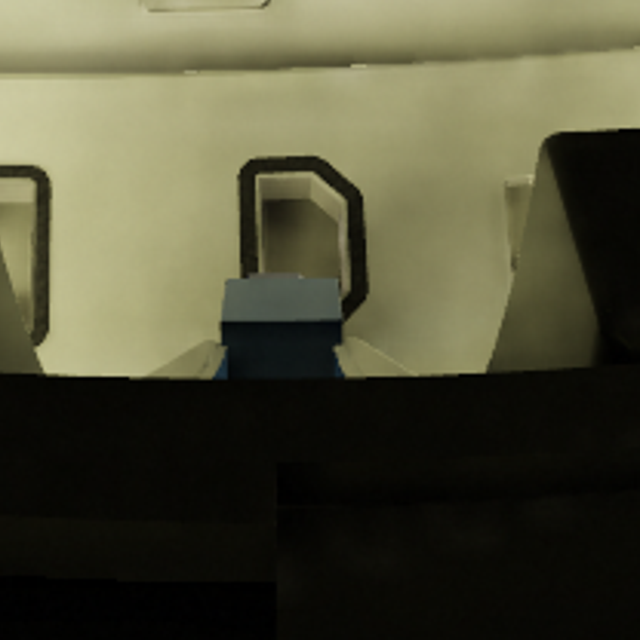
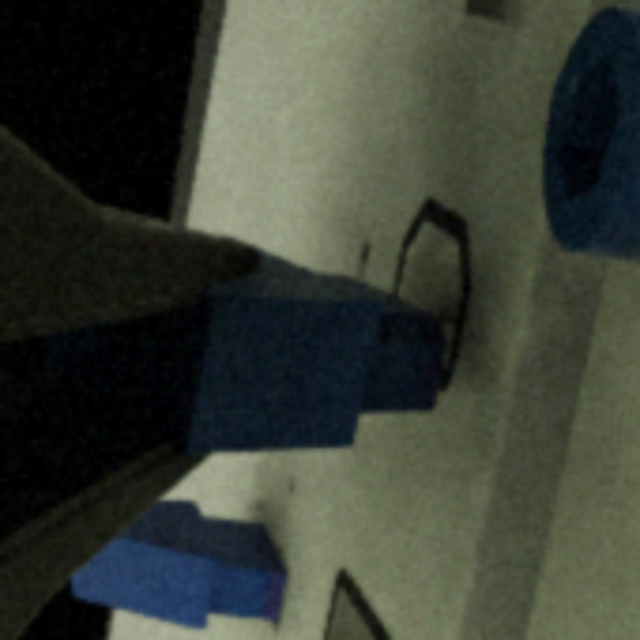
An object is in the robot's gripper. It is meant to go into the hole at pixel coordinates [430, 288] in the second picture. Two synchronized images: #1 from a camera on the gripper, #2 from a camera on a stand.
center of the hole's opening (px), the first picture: (302, 247)
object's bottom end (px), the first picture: (283, 339)
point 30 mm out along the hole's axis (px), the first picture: (305, 189)
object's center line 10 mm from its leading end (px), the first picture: (282, 365)
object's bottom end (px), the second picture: (381, 338)
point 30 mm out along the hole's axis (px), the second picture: (110, 238)
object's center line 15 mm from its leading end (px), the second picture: (243, 337)
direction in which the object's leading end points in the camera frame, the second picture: [0.71, 0.02, 0.71]
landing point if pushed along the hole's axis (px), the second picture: (461, 349)
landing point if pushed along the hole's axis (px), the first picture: (283, 348)
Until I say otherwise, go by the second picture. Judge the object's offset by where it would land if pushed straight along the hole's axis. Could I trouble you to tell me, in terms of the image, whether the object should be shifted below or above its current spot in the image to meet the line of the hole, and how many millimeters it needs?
Above, 5.1 mm
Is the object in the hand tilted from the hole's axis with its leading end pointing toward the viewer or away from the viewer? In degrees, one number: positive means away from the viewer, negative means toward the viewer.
26
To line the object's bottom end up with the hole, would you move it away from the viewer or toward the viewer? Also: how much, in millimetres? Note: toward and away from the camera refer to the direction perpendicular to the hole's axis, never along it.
12.1 mm away
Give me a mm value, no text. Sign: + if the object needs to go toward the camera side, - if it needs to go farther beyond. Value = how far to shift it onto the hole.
-12.1
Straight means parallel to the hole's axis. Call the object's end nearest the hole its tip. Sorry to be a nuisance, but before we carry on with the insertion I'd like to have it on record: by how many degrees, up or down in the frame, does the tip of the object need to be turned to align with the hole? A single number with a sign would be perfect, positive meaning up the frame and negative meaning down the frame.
-6°
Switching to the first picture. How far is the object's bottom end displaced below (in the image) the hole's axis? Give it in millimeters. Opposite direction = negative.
12.9
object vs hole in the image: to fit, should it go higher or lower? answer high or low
high
